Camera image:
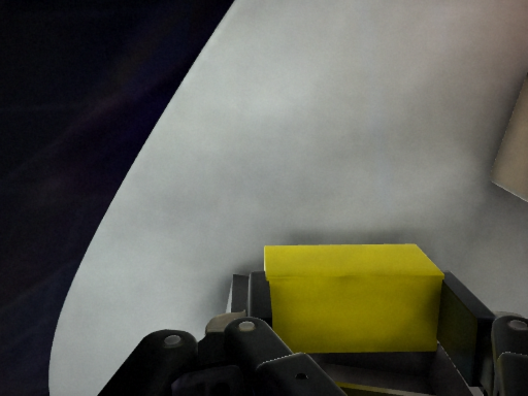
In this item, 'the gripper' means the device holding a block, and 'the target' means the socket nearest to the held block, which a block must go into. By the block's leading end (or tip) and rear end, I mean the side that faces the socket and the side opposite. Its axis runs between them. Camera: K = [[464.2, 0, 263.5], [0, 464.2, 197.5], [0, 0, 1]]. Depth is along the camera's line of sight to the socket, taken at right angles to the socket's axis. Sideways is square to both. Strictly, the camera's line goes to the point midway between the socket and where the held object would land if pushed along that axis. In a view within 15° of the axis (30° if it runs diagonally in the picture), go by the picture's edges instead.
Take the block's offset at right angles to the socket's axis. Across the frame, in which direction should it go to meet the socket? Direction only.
right
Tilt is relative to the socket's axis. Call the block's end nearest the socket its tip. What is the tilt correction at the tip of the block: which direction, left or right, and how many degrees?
Left, 11.4°
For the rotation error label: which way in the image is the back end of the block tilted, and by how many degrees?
Left, 11.4°
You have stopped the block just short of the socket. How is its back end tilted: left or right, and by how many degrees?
Left, 11.4°
